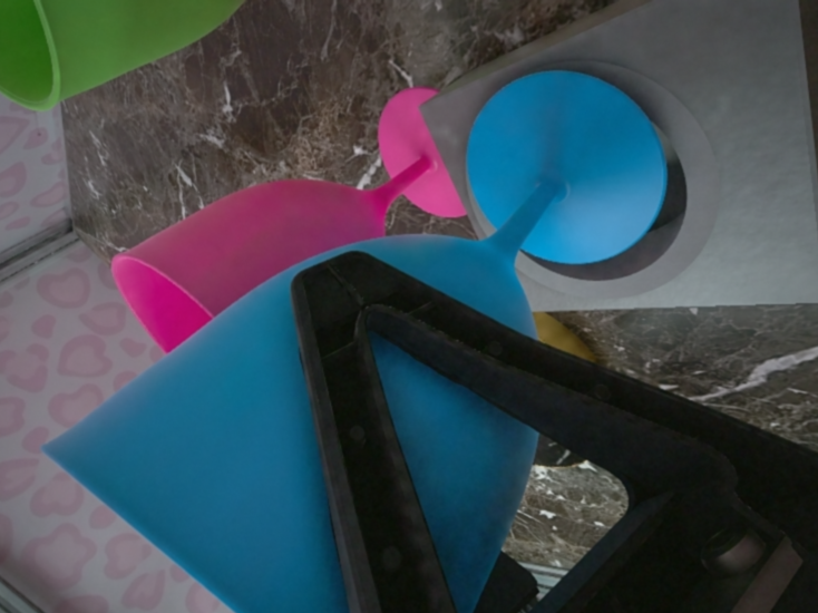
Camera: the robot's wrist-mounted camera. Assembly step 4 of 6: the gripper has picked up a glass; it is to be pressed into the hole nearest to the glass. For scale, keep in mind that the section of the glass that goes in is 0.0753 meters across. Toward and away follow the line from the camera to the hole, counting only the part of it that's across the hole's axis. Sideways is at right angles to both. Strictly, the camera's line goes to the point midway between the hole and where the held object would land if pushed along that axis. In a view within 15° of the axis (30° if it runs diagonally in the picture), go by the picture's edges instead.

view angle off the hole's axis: 35°
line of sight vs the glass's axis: 34°
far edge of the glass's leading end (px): (509, 238)
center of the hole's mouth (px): (575, 197)
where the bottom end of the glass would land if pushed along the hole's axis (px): (563, 171)
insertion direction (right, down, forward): [0.55, -0.62, 0.56]
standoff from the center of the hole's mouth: 0.005 m
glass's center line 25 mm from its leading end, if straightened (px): (528, 210)
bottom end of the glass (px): (557, 177)
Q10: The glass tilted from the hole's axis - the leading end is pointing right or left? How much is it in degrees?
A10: 1° left
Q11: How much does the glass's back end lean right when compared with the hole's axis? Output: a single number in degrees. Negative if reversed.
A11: 1
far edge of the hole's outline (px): (524, 254)
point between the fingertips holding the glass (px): (318, 383)
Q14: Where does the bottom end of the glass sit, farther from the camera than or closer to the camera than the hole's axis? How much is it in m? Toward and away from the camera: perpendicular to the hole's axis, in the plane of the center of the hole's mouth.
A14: 0.005 m closer
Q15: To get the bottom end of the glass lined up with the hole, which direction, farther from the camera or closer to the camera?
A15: farther
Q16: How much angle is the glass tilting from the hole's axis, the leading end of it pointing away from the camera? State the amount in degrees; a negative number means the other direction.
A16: 1
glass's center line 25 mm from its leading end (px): (530, 211)
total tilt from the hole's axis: 2°
